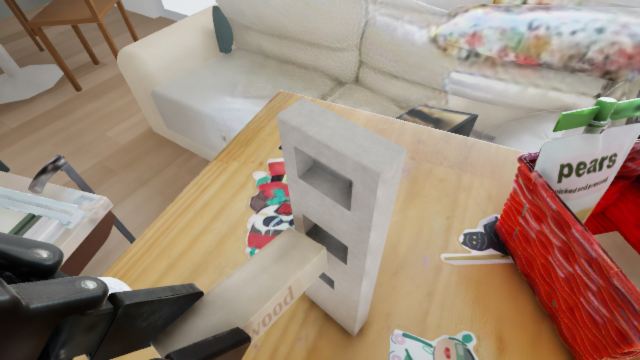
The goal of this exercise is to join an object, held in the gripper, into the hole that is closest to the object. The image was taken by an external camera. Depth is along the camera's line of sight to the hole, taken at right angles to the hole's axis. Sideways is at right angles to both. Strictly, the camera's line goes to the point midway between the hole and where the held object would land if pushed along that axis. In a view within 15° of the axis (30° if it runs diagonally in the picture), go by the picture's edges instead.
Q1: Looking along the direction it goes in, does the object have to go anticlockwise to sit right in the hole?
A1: No
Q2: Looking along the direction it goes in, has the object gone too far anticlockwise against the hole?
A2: Yes
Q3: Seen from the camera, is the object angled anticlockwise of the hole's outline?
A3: Yes
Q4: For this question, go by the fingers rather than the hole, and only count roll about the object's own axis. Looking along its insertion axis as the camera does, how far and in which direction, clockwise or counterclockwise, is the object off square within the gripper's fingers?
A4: It's 11° counterclockwise off square in the fingers.
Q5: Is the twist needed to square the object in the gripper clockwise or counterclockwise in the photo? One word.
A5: clockwise
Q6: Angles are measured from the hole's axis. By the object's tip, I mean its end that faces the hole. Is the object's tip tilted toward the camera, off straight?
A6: No.
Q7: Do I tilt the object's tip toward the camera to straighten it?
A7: Yes.
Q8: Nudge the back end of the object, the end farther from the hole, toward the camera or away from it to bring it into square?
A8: Away from it
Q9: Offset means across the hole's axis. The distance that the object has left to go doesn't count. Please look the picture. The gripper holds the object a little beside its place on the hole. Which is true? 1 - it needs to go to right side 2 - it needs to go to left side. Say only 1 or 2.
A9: 1
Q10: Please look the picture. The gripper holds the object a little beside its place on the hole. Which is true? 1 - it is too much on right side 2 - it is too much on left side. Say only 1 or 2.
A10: 2
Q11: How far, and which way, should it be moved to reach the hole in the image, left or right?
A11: 3.5 mm right
